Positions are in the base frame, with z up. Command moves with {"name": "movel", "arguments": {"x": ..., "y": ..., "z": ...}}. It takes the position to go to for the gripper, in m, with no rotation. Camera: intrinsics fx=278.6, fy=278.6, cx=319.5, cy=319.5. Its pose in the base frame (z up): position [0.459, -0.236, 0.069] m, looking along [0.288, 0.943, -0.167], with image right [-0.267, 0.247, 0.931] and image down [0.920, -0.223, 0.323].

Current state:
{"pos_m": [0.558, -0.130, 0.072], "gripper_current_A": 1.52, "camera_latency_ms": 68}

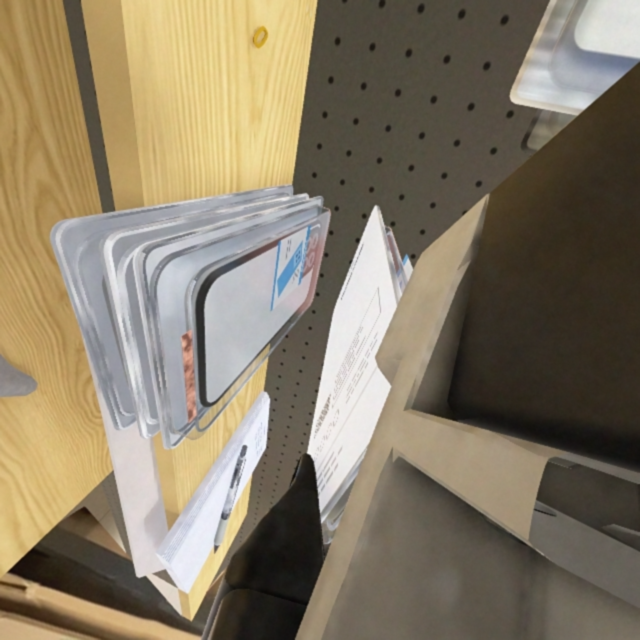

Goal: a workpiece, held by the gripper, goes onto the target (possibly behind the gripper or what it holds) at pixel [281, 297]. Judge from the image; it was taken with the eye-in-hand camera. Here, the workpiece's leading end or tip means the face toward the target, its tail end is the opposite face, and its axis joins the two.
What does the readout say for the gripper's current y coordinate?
-0.130
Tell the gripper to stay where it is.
{"name": "movel", "arguments": {"x": 0.558, "y": -0.130, "z": 0.072}}
